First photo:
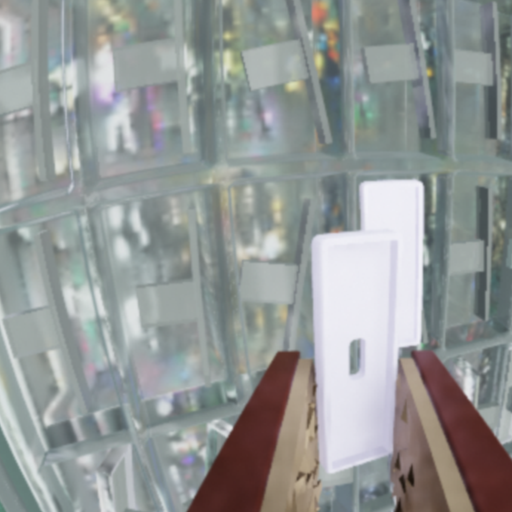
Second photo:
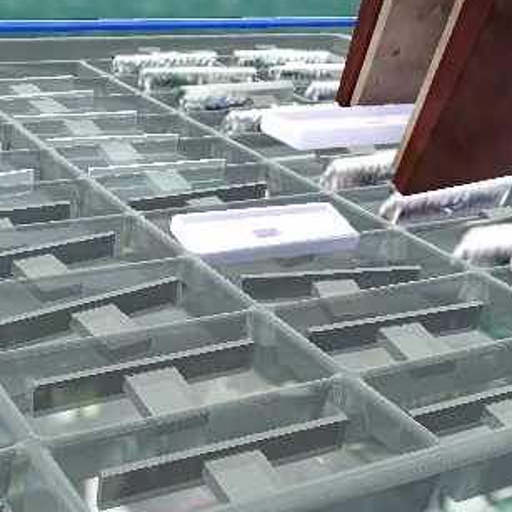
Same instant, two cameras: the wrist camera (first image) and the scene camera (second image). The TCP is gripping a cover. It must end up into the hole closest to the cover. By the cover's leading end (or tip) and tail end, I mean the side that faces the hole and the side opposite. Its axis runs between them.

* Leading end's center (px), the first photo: (352, 355)
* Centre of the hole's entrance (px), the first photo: (297, 288)
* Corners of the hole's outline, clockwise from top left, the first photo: (229, 181), (347, 171), (351, 375), (253, 400)
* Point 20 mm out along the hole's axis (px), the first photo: (346, 324)
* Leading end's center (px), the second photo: (372, 134)
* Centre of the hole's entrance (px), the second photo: (336, 263)
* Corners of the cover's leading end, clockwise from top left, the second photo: (258, 131), (435, 120), (481, 137), (297, 151)
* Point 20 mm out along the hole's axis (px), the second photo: (349, 148)
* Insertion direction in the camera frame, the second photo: [-0.07, 0.91, 0.41]
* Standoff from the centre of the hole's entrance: 22 mm
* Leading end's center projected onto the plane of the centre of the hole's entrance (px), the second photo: (356, 261)
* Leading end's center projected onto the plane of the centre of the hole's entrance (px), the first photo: (297, 309)
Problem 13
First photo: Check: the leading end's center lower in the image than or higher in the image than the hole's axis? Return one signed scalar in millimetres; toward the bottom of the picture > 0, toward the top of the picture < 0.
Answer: 4
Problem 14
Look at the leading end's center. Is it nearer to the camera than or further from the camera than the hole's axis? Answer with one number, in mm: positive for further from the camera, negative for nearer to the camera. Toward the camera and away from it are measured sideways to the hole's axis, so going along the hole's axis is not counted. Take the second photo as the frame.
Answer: 2
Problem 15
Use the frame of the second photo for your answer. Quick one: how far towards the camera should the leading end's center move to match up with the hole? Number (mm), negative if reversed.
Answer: 2
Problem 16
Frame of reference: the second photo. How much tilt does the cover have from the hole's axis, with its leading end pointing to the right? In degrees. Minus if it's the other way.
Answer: 0
